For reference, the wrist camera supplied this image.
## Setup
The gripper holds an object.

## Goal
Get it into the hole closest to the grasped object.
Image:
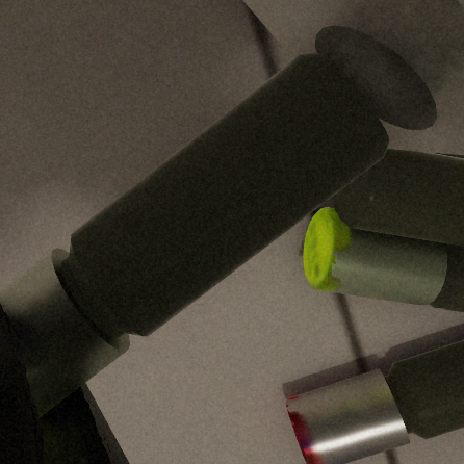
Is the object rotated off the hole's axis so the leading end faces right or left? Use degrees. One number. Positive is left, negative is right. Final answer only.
-10
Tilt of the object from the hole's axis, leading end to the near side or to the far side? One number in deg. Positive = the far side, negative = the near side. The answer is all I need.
-14
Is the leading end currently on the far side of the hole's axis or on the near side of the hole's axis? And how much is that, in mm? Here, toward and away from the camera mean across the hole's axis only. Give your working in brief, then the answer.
Leading end at (350, 98), hole at (372, 79)
Gap along the axis ≈ 3.9 mm
Pushed straight in, it lands at (366, 80)
Its miss has a component of 4.5 px to the far side
Scale that way ≈ 2.89 px/mm
Offset = 4.5 / 2.89 = 1.6 mm
=> 1.6 mm to the far side
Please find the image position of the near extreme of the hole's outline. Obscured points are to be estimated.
(396, 53)
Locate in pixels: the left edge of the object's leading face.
(309, 49)
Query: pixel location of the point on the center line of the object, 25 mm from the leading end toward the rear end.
(220, 198)
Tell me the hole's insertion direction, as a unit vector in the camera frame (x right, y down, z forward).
[0.69, -0.70, 0.18]
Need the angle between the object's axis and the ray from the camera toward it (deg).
81
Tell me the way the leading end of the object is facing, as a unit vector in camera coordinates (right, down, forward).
[0.78, -0.62, -0.09]
